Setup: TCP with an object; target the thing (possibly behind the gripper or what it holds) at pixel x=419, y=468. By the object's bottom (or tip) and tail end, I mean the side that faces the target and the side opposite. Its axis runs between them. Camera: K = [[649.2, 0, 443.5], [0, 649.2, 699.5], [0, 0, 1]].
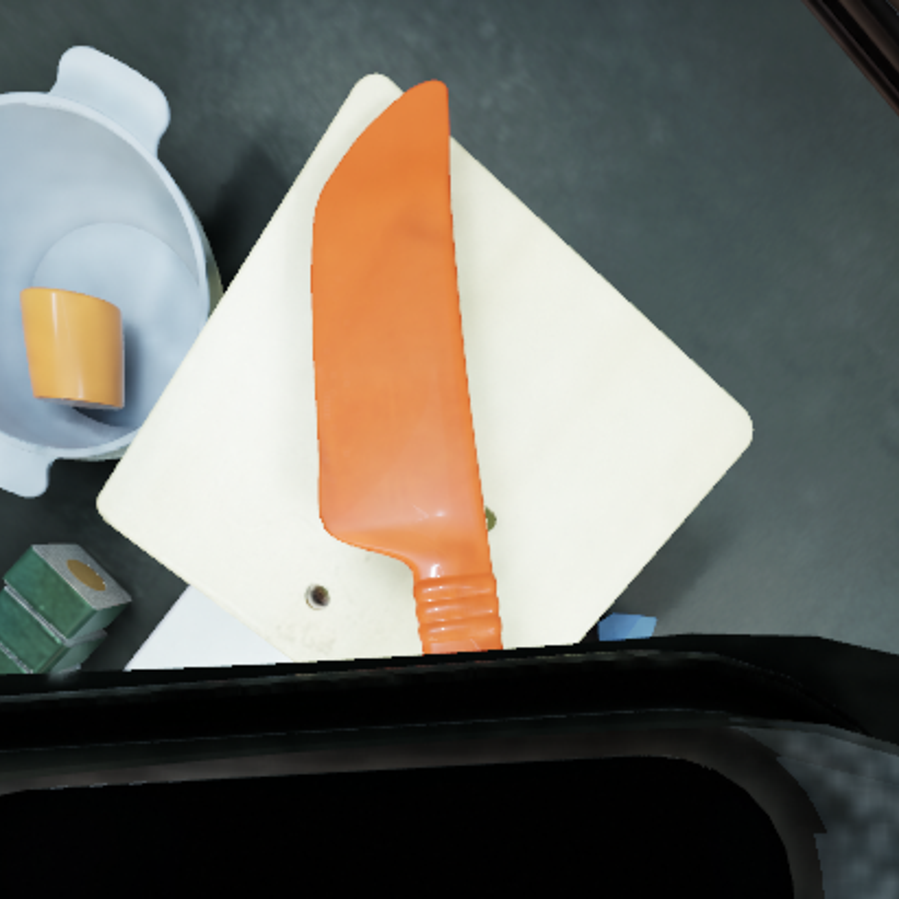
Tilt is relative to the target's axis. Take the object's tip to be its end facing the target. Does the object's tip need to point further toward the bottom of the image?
No

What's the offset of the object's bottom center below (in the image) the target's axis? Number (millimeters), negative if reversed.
+10

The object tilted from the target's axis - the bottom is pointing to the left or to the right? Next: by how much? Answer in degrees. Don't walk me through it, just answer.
Right, 2°

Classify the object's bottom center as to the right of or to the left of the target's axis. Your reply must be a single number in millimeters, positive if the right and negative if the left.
+9

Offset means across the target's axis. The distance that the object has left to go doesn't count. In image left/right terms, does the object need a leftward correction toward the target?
Yes

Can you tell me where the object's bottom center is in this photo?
(448, 494)

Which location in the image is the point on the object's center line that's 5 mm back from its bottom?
(447, 489)

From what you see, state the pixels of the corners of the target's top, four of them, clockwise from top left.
(369, 56), (766, 426), (457, 787), (86, 509)

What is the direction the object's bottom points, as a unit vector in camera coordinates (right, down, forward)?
[0.05, -0.04, 1.00]

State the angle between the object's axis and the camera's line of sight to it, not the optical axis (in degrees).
15°

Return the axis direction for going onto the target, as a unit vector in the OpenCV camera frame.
[0.01, -0.24, 0.97]

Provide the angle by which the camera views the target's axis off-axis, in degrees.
6°

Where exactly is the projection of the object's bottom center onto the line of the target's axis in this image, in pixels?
(412, 454)

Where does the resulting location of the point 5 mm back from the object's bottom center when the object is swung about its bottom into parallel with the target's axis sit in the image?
(447, 493)

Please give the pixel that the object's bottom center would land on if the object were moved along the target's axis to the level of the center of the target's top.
(449, 501)
